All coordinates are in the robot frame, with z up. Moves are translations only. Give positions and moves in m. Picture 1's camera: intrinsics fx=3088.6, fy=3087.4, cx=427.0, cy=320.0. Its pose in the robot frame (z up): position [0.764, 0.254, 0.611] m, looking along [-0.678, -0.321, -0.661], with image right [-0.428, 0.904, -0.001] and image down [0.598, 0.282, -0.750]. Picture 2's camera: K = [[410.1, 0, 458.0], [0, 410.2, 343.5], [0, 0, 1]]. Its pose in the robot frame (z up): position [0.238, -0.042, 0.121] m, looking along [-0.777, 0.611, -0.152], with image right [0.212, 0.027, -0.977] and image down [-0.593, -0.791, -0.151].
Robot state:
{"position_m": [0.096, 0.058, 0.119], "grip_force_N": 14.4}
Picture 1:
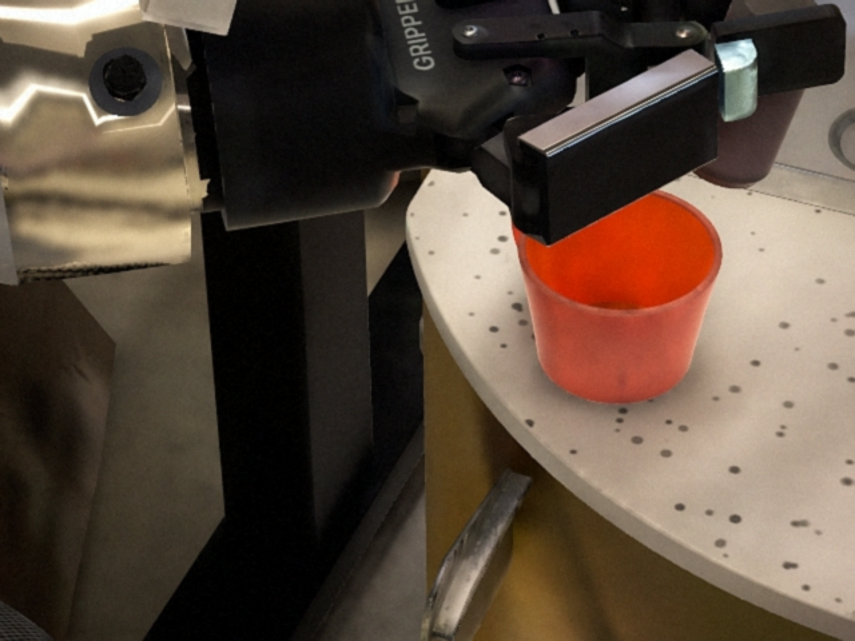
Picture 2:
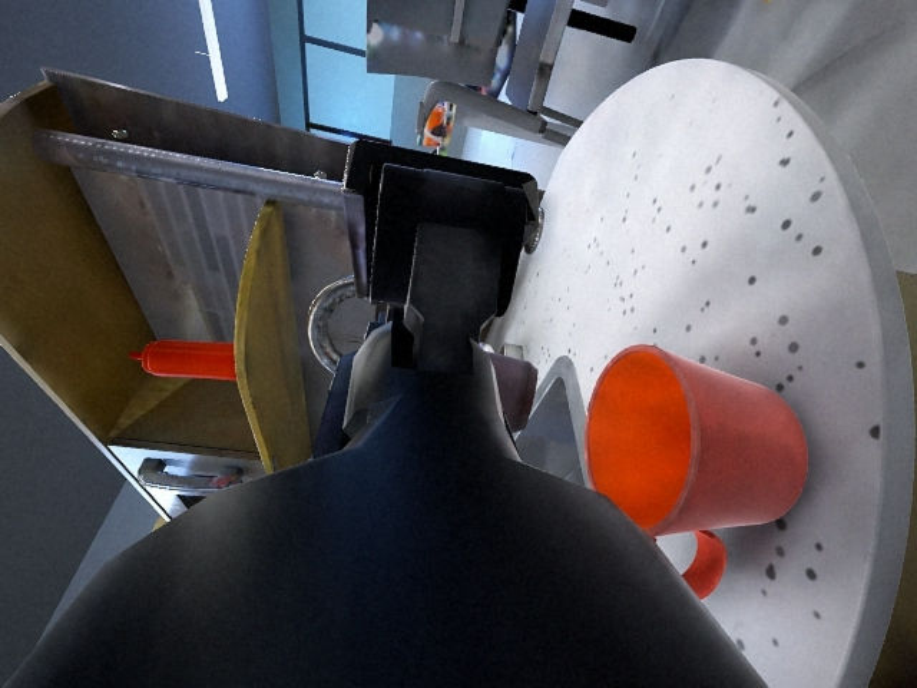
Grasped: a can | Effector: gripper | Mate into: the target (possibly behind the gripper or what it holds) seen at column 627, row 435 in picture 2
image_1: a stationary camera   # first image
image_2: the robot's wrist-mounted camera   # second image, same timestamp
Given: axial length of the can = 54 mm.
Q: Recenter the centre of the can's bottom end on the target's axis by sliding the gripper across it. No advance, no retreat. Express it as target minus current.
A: [0.021, -0.021, 0.000]

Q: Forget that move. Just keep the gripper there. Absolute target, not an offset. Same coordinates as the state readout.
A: [0.096, 0.058, 0.119]

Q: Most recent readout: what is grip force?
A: 14.4 N
